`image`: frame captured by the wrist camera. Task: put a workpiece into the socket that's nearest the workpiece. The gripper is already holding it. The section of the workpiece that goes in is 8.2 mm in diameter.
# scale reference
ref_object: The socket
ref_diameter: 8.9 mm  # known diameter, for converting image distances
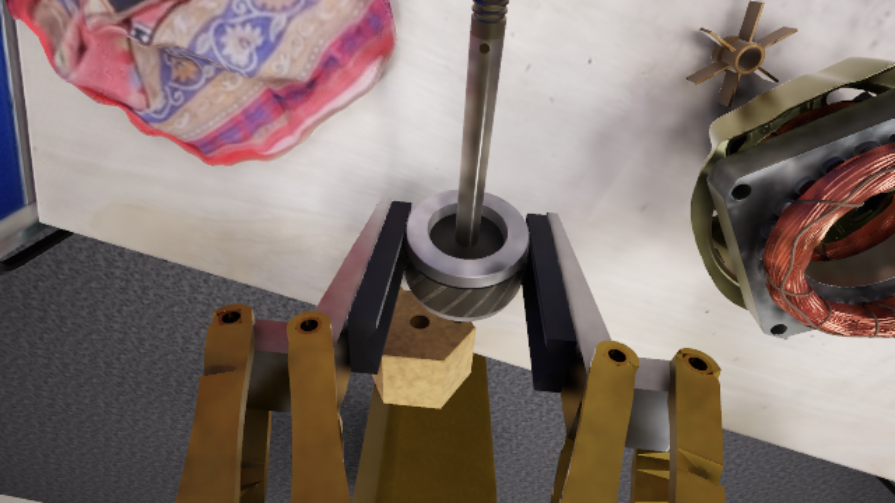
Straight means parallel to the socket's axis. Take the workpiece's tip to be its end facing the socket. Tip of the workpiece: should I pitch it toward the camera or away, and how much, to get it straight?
Toward, 14.6°
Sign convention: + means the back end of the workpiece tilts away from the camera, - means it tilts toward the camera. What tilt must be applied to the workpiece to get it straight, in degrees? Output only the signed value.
+14.6
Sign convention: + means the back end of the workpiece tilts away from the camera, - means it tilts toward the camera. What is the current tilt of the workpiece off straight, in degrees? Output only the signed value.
-14.6
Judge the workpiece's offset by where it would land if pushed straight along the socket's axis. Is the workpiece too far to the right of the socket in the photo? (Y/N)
Y
